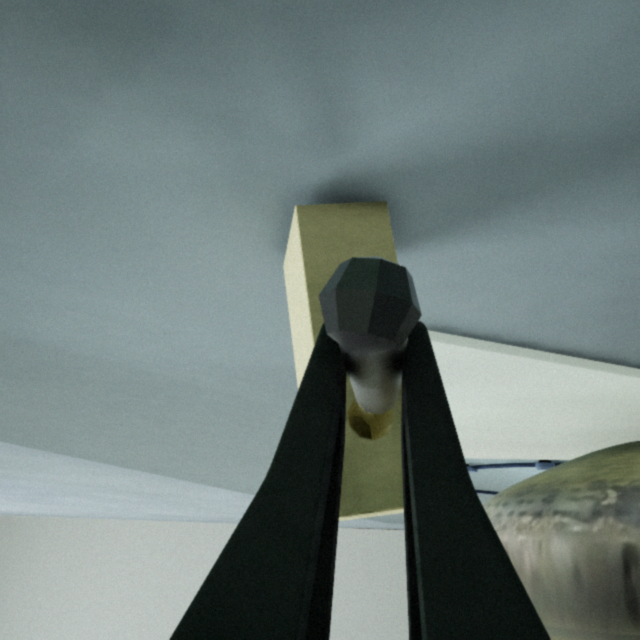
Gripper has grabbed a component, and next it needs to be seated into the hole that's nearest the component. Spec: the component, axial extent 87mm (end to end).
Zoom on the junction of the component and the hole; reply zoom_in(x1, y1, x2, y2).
zoom_in(270, 350, 450, 530)
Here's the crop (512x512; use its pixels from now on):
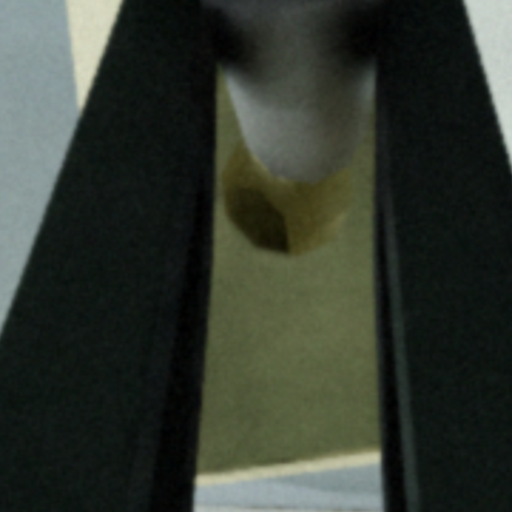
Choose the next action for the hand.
Swing the component's back end 13° right and 5° up in the image, pivoting on its leading end. Move the component 2.2 mm right and 2.4 mm down in the image. Then guide it straight in.
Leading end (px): [304, 120]
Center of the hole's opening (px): [287, 188]
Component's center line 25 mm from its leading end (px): [300, 72]
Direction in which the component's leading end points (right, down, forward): [0.10, 0.25, 0.96]
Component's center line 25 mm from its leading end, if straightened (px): [374, 45]
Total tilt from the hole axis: 14°
